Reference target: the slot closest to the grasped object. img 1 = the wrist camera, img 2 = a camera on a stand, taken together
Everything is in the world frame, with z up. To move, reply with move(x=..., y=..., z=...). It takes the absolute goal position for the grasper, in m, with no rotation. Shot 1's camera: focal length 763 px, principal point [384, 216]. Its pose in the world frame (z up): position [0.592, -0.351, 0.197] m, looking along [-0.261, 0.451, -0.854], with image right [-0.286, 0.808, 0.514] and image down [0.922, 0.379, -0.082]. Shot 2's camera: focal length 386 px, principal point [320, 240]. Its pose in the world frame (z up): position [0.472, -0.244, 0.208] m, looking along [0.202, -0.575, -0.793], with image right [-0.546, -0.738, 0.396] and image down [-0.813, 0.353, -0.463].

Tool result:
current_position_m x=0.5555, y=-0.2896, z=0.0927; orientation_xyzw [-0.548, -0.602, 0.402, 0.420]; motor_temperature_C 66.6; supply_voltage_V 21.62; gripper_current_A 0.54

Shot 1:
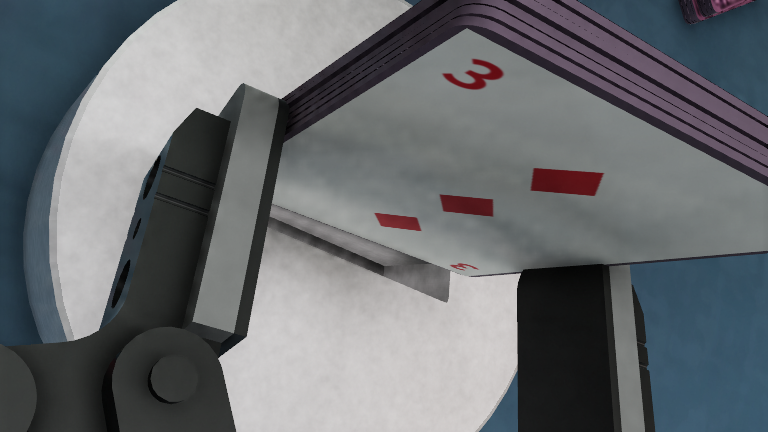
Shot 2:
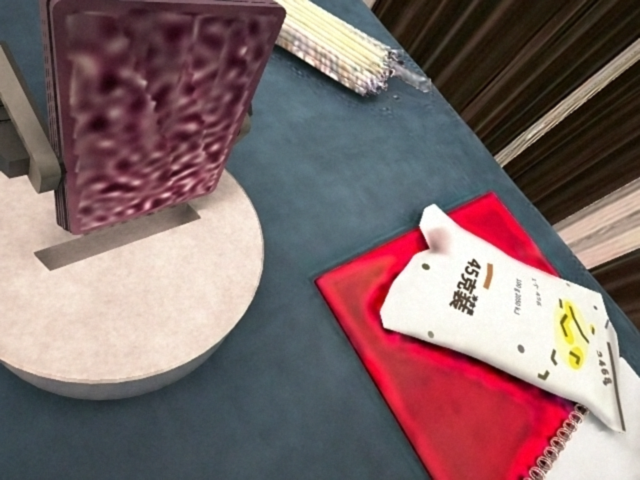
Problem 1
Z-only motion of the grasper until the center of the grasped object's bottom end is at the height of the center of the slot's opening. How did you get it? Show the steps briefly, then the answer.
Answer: Now at x=0.5555, y=-0.2896, z=0.0927
Move by x=0.0000, y=0.0000, z=-0.0158
x: 0.5555 + 0.0000 = 0.5555
y: -0.2896 + 0.0000 = -0.2896
z: 0.0927 - 0.0158 = 0.0769
Final answer: move(x=0.5555, y=-0.2896, z=0.0769)
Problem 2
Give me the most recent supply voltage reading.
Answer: 21.62 V
